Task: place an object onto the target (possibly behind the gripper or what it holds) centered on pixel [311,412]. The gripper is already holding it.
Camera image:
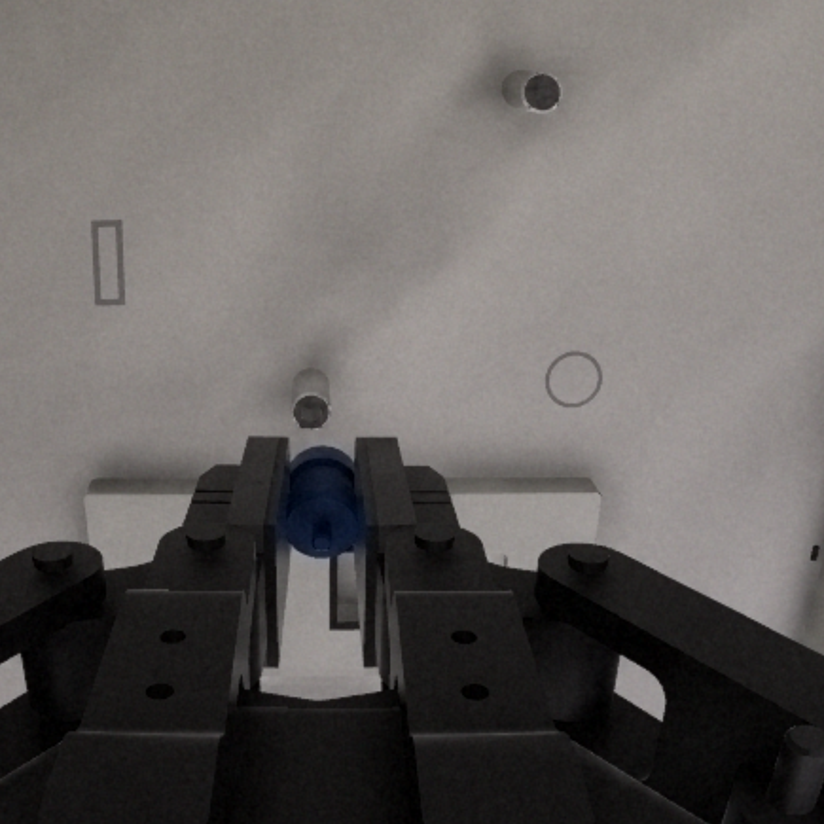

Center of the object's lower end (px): [322, 476]
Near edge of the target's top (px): [310, 392]
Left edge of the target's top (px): [290, 413]
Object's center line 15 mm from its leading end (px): [322, 524]
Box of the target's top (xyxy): [290, 392, 331, 431]
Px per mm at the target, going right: 5.1
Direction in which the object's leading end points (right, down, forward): [-0.03, -0.48, 0.88]
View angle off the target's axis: 20 degrees
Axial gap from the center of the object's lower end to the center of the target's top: 27.9 mm
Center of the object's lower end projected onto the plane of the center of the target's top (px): [319, 419]
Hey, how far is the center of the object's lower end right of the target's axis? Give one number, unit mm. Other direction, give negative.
1.7
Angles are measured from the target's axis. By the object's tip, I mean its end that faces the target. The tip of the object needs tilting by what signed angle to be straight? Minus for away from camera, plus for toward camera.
-6°
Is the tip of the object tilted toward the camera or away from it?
toward
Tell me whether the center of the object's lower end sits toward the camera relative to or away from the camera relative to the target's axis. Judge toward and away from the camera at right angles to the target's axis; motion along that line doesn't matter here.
Away
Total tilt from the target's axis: 6 degrees
